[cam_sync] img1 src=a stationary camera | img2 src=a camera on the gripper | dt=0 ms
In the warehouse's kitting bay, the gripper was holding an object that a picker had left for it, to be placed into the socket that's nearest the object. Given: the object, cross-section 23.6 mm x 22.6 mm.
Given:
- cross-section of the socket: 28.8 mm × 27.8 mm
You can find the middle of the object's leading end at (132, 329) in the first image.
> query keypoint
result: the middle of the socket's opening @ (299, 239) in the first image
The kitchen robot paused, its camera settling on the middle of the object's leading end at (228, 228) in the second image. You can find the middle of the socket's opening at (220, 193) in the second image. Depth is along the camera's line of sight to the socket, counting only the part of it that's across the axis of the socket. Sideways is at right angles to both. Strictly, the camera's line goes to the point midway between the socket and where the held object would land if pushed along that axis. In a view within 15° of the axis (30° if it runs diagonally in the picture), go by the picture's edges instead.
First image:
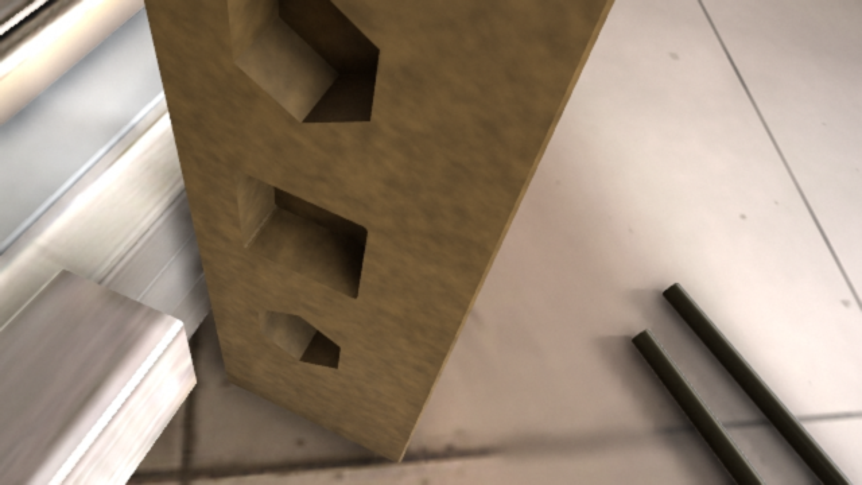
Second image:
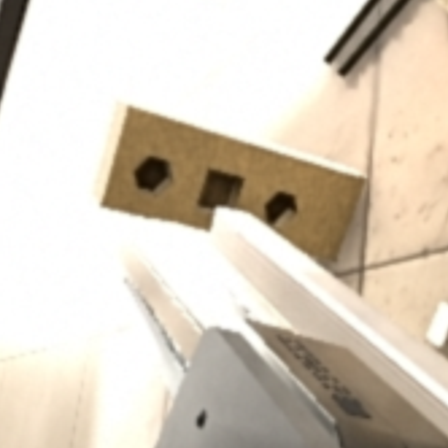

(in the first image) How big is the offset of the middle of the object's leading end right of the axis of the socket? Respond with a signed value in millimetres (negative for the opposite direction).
-15.1
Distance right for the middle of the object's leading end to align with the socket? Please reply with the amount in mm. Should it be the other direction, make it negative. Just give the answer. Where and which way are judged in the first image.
15.1
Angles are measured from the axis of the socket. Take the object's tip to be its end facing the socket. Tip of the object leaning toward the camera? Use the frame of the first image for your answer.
No
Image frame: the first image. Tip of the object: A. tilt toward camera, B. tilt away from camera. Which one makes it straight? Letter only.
A
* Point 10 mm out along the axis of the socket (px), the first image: (274, 275)
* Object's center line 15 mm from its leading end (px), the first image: (73, 399)
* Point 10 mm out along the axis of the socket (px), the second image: (225, 197)
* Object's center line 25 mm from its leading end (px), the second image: (240, 239)
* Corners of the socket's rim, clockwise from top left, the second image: (208, 167), (245, 178), (232, 218), (195, 209)
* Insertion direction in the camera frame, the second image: [-0.36, -0.35, 0.86]
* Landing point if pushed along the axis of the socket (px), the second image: (210, 214)
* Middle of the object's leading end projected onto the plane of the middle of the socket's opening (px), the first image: (233, 203)
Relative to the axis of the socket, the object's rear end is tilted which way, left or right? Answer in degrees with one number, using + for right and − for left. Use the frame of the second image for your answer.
-3.8
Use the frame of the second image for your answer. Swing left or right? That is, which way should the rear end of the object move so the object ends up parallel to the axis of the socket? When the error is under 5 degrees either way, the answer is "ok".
ok
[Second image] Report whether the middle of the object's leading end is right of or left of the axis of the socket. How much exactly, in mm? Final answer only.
7.0 mm left
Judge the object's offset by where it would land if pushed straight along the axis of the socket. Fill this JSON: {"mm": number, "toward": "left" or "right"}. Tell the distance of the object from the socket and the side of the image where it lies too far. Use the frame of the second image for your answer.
{"mm": 7.0, "toward": "left"}
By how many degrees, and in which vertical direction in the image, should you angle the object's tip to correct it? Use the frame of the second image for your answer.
2.4° up
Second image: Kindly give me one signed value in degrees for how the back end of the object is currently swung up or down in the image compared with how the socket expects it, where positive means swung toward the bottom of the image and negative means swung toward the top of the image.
-2.4°
